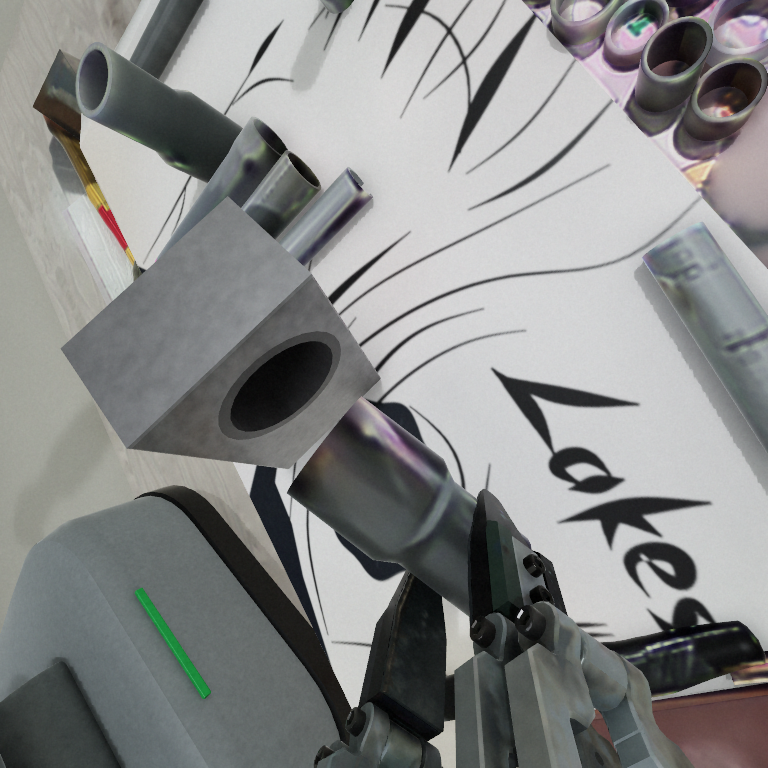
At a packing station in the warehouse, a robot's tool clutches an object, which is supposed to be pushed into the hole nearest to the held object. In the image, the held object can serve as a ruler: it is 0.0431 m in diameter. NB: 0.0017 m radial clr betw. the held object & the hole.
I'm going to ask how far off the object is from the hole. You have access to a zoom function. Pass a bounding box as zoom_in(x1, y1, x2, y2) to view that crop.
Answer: zoom_in(90, 220, 510, 640)
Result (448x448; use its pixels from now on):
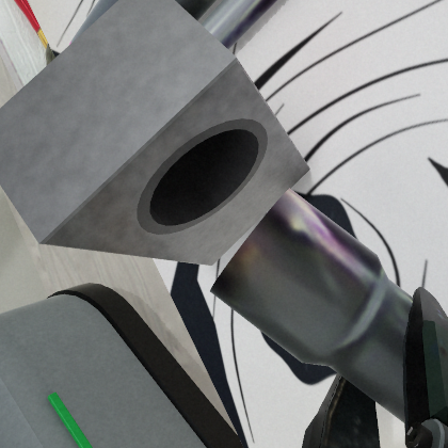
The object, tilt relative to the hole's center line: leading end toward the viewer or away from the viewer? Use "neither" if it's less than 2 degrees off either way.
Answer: toward
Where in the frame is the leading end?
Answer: [251, 238]
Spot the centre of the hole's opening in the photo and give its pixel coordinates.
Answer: [208, 179]
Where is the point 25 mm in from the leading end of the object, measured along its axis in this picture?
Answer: [309, 283]
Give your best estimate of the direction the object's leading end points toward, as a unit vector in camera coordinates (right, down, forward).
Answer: [-0.80, -0.60, 0.03]
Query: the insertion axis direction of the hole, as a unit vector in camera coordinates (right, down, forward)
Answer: [-0.68, -0.66, 0.31]
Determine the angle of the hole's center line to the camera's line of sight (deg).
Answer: 62 degrees
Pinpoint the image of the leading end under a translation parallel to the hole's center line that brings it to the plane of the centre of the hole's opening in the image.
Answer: [203, 183]
